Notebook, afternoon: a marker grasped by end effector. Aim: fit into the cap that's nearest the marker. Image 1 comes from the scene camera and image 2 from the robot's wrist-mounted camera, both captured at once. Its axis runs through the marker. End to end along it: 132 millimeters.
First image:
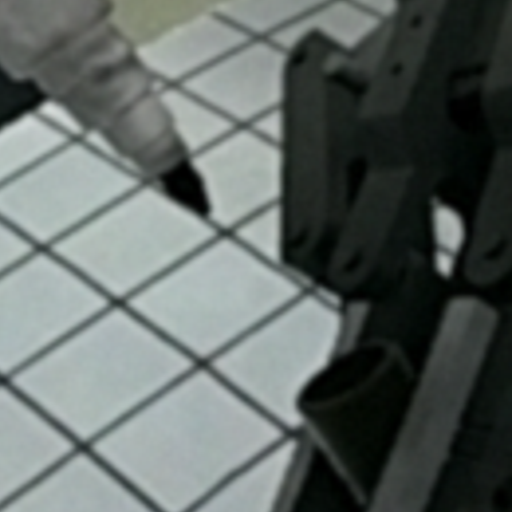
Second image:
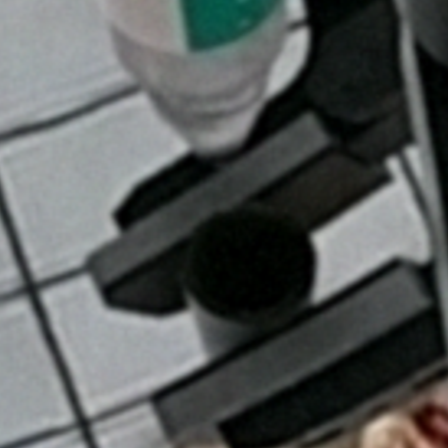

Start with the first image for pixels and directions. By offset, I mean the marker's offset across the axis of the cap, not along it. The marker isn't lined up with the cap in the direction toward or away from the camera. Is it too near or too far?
Too far
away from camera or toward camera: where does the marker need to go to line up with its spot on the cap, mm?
toward camera, 2 mm
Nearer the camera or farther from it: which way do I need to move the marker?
Nearer the camera.
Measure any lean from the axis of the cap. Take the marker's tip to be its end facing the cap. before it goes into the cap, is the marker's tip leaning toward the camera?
yes
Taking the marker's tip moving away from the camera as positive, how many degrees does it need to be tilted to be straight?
2°
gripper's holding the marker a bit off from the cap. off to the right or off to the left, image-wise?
to the left
